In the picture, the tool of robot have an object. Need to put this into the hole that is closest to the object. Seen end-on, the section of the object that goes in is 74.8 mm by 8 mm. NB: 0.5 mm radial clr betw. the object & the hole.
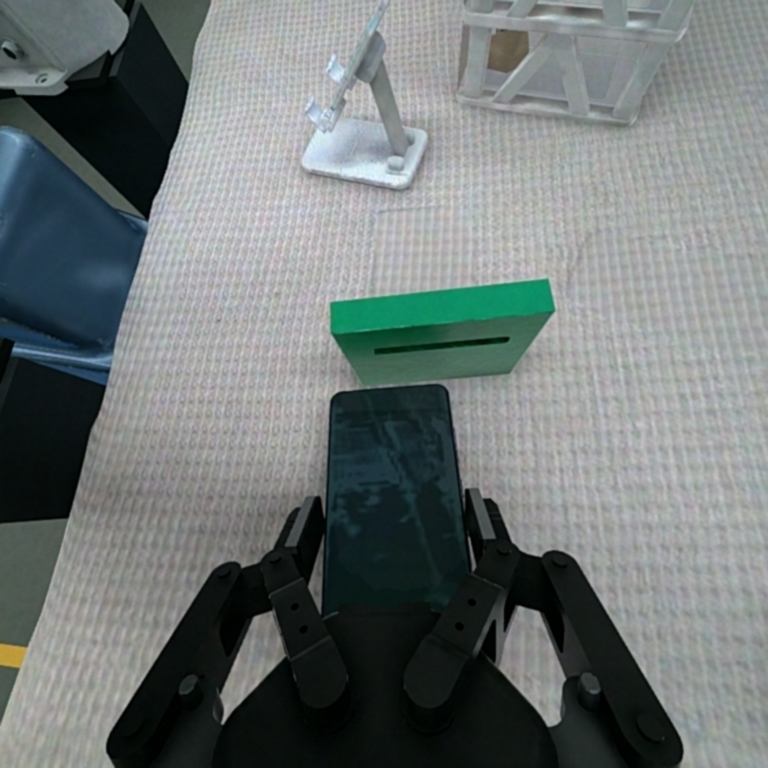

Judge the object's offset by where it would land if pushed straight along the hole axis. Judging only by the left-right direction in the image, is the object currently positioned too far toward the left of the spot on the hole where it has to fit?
Yes

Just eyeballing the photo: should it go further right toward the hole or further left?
It should go further right.

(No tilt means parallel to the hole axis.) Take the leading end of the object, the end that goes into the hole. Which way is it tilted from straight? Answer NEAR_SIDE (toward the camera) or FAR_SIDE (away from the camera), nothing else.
FAR_SIDE

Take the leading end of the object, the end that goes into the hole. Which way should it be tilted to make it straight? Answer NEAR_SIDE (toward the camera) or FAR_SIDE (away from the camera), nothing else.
NEAR_SIDE

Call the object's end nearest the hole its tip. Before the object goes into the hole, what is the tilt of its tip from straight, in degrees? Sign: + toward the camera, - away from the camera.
-10°

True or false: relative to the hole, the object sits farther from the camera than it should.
True

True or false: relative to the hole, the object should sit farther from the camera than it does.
False
